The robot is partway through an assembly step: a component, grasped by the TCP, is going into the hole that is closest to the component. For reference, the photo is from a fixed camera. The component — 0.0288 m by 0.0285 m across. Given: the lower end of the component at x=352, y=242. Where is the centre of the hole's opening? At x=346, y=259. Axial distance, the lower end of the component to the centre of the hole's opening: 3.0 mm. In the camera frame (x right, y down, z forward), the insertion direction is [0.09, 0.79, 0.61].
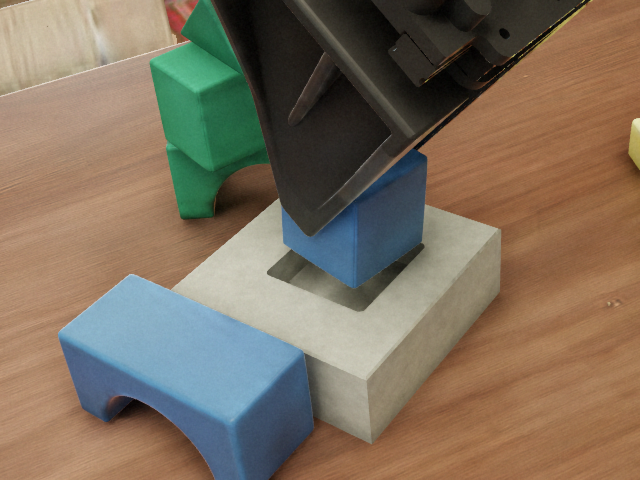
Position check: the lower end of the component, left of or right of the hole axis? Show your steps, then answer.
Leading end at x=352, y=242, hole at x=346, y=259
Gap along the axis ≈ 3.0 mm
Pushed straight in, it lands at x=353, y=251
Its miss has a component of 7.7 px right
Scale that way ≈ 3.56 px/mm
Offset = 7.7 / 3.56 = 2.2 mm
So: Right
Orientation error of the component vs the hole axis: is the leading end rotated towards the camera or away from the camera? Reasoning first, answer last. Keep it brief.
If it were straight, the component would be seen about 52° from end-on
It's seen about 50° from end-on
Its upper end leans 52 - 50 = 2° towards the camera, so its leading end points away from the camera
So: Away
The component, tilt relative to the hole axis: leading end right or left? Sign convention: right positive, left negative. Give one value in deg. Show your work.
Leading end at x=352, y=242
10 mm back along its center line: x=352, y=215
If it were straight, that would be at x=349, y=214
The difference has a component of 2.9 px right
At about 3.64 px/mm, that's 2.9 / 3.64 = 0.8 mm
Its upper end leans asin(0.8 / 10) = 5° that way, so its leading end points left
So: -5
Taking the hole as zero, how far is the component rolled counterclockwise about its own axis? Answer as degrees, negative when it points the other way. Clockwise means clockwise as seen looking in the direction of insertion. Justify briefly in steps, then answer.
Across its leading end, its midline runs from x=316, y=220 to x=390, y=266
Matched to the hole, that would run from x=311, y=224 to x=395, y=262
So it's rolled about 9° clockwise
So: -9
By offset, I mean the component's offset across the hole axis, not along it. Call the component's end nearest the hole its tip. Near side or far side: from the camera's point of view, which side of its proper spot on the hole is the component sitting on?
Far side
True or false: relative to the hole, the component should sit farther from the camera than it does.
False
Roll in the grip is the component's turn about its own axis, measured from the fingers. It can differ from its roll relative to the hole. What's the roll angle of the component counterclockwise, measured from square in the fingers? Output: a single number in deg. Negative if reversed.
-6
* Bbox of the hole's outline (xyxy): [264, 211, 427, 313]
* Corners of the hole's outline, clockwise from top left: x=264, y=273, x=332, y=211, x=427, y=245, x=361, y=313
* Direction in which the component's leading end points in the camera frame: [0.01, 0.77, 0.64]
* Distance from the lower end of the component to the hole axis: 3.9 mm
